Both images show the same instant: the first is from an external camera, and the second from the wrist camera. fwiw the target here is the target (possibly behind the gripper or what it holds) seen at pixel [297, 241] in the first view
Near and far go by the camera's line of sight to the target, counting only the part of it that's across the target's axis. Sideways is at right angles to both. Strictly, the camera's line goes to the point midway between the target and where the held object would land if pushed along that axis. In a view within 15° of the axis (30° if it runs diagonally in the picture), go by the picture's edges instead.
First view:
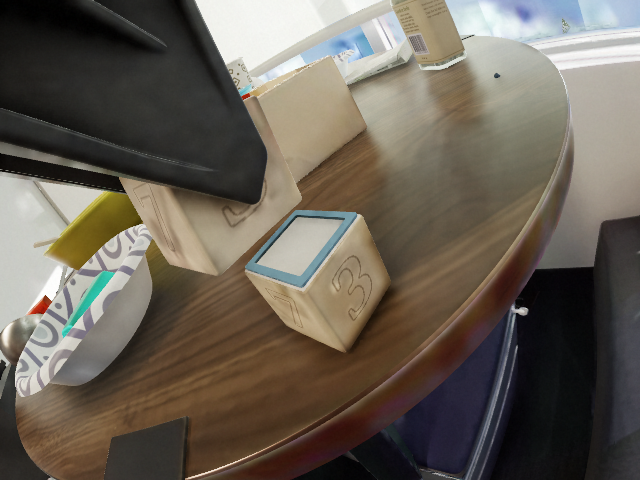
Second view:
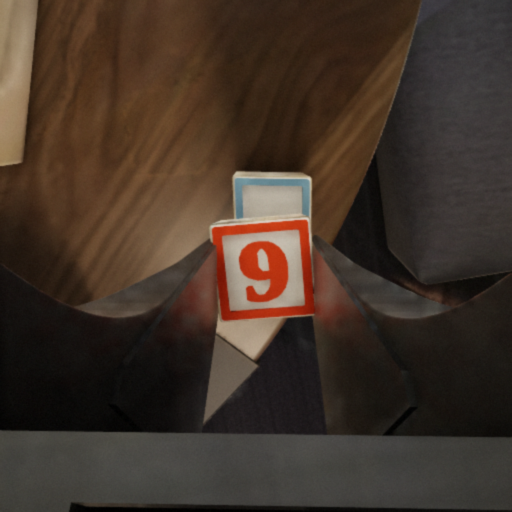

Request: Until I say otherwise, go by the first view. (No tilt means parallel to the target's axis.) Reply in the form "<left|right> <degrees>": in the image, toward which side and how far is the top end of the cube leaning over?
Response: right 6
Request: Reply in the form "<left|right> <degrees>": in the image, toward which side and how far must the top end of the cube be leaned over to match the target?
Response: left 6
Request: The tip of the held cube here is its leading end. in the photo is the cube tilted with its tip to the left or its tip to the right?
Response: left
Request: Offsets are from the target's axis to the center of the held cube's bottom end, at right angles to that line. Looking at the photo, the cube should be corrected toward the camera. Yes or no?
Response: No
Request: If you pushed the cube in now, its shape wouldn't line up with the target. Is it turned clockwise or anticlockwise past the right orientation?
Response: It's turned anticlockwise past it.
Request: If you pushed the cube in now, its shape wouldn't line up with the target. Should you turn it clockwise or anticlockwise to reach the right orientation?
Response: Turn it clockwise.
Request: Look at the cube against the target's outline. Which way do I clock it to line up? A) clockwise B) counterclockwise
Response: A
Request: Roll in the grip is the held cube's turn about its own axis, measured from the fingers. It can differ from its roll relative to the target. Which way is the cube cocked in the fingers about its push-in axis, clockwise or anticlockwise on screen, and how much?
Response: anticlockwise, 5°
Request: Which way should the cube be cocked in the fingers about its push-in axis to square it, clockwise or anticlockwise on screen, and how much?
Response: clockwise, 5°
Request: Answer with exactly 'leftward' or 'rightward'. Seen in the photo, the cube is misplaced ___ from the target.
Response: leftward
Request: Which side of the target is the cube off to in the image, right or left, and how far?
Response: Left, 13.2 mm
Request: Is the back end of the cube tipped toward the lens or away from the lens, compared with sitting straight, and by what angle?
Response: Away from the lens, 3°
